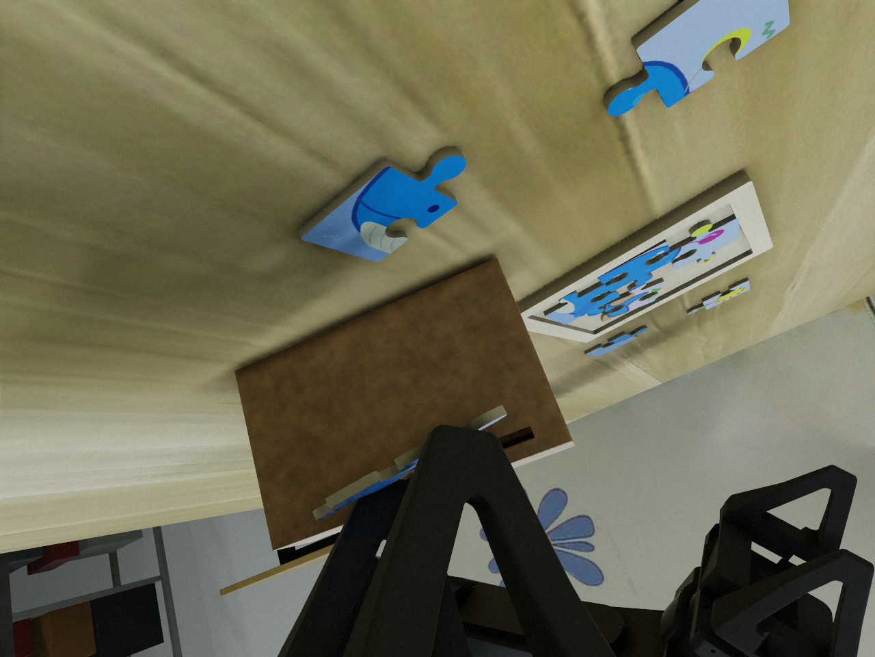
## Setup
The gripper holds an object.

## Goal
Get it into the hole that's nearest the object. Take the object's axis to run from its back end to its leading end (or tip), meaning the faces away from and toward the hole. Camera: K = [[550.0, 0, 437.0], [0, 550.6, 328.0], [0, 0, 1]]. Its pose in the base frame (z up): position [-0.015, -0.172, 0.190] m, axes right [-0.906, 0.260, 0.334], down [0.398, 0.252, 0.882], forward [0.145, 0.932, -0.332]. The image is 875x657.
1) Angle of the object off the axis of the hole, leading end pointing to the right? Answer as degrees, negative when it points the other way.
0
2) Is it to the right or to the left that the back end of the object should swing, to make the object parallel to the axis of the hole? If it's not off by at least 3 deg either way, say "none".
none
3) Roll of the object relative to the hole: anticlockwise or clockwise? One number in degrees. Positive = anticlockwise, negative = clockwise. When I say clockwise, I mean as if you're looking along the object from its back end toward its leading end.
8
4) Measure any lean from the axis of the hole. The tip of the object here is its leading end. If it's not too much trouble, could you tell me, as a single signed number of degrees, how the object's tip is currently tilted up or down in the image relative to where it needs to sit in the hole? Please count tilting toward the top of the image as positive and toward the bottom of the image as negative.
+6°
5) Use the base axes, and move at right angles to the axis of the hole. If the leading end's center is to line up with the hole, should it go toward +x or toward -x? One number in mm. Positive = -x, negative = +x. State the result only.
-0.5
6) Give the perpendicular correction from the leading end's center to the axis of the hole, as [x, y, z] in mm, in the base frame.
[0.5, 0.0, -0.2]
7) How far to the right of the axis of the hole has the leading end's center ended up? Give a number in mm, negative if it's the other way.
0.6
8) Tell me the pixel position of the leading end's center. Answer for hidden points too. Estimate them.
(425, 459)
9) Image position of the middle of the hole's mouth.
(451, 462)
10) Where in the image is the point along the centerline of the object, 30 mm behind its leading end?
(384, 471)
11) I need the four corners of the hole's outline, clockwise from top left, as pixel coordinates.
(372, 485), (530, 426), (534, 437), (375, 496)
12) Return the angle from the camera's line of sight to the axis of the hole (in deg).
14 deg
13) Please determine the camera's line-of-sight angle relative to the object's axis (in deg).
17 deg
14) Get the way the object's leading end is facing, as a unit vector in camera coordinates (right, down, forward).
[0.27, 0.14, 0.95]
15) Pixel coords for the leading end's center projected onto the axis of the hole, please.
(423, 459)
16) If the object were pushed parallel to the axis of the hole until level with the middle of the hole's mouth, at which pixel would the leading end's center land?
(452, 462)
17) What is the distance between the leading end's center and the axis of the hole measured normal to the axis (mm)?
0.6 mm
